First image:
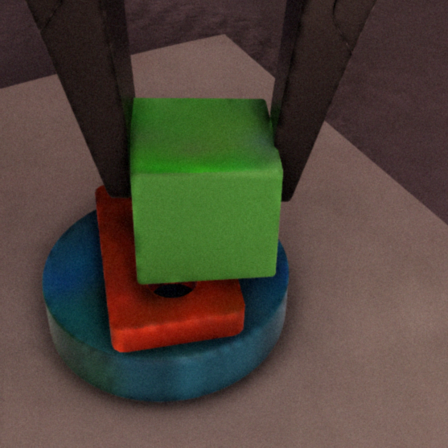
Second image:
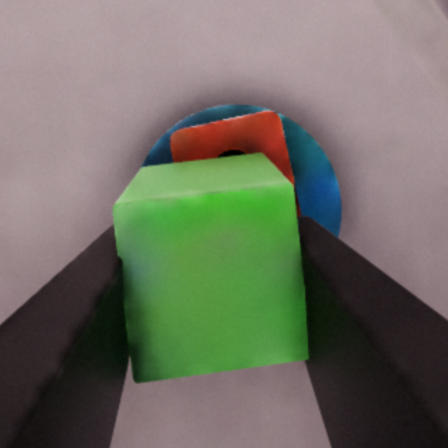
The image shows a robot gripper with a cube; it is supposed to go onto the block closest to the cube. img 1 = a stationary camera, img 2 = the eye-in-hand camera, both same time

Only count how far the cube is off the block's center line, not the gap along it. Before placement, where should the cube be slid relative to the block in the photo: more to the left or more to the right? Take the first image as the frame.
It should be slid more to the left.
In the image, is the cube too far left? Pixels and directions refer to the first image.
No
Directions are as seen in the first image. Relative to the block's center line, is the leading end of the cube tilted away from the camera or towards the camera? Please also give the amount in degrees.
towards, 4°
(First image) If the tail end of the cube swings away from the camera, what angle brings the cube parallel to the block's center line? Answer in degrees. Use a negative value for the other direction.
-4
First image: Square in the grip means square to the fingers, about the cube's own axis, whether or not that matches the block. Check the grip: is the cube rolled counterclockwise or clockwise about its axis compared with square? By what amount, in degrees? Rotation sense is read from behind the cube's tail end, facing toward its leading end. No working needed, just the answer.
counterclockwise, 5°
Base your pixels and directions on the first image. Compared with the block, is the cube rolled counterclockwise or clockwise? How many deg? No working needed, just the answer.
clockwise, 5°
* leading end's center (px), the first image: [203, 239]
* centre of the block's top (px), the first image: [166, 244]
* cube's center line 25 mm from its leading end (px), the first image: [204, 141]
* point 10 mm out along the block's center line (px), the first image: [164, 209]
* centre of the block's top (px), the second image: [243, 216]
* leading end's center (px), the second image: [209, 220]
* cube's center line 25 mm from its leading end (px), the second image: [212, 277]
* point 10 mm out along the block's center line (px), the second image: [249, 229]
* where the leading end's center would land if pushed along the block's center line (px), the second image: [209, 218]
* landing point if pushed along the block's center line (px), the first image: [203, 243]
